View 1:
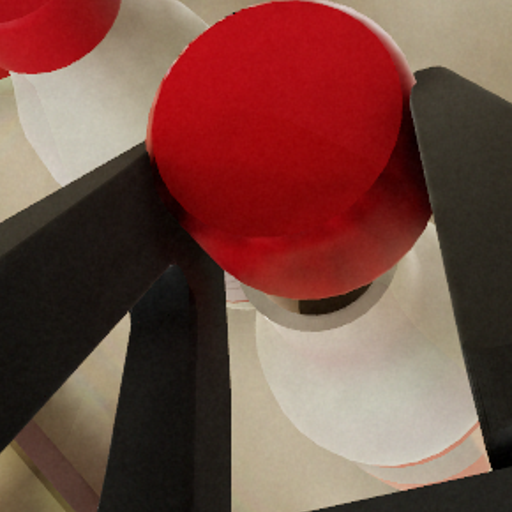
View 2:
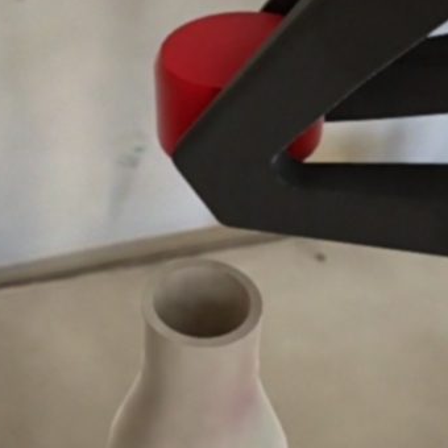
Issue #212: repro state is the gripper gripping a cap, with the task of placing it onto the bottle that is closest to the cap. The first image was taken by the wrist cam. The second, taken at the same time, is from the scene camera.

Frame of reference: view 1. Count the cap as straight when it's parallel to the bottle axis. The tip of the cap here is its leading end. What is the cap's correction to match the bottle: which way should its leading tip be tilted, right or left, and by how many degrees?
Left, 2 degrees

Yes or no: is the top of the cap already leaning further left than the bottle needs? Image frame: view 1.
yes

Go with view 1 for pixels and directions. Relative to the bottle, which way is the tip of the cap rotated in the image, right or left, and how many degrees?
Right, 2 degrees

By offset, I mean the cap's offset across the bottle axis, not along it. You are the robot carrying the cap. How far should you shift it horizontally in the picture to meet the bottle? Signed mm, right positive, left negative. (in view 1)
-6.5 mm

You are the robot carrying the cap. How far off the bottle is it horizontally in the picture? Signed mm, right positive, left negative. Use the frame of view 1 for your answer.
+6.5 mm

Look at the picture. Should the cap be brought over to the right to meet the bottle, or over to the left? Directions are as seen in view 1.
left

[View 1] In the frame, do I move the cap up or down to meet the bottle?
up

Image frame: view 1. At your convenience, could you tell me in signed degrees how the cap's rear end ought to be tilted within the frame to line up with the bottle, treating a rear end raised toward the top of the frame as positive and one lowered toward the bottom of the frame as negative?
-2°

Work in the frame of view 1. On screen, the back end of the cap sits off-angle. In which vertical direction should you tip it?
Down
